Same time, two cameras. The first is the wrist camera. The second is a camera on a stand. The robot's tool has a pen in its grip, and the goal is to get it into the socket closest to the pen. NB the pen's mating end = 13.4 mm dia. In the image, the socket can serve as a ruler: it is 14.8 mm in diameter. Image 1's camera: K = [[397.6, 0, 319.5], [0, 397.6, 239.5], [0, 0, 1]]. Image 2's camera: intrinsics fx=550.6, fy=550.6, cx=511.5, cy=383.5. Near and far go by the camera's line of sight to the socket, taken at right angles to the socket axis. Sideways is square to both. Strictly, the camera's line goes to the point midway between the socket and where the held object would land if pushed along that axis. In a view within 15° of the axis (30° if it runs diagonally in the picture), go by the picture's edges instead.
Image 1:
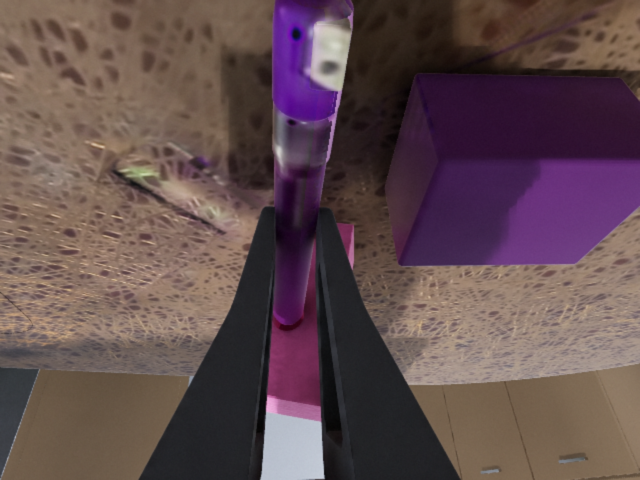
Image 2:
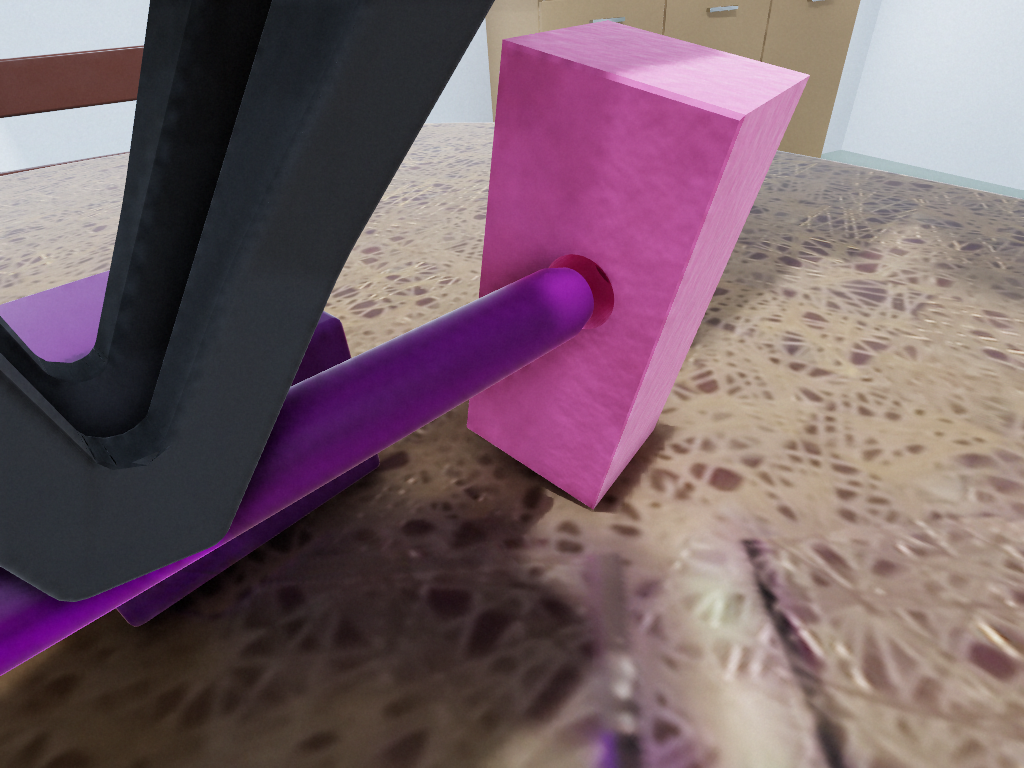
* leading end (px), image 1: (287, 313)
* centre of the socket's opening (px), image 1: (287, 315)
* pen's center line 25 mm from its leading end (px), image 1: (290, 287)
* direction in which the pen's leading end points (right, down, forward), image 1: [-0.10, 0.56, 0.82]
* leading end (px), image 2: (570, 296)
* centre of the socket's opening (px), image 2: (578, 293)
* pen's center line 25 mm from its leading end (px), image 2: (465, 352)
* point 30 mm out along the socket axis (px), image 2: (476, 373)
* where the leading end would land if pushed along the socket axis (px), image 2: (576, 291)
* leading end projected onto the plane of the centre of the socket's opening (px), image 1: (288, 315)
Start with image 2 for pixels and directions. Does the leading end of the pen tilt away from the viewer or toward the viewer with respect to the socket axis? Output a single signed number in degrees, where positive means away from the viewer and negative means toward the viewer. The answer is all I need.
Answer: -7
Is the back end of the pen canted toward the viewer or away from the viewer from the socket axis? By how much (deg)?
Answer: 7 degrees away
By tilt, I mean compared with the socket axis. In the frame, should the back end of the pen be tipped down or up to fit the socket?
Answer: down
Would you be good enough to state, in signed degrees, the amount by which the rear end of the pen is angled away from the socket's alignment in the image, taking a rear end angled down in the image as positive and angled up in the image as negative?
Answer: -8°
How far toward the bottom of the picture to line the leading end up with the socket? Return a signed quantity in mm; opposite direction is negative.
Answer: 0.3
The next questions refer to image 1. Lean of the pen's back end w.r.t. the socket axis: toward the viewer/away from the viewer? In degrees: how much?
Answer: 4 degrees toward
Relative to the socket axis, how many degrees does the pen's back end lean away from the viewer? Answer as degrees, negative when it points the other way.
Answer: -4
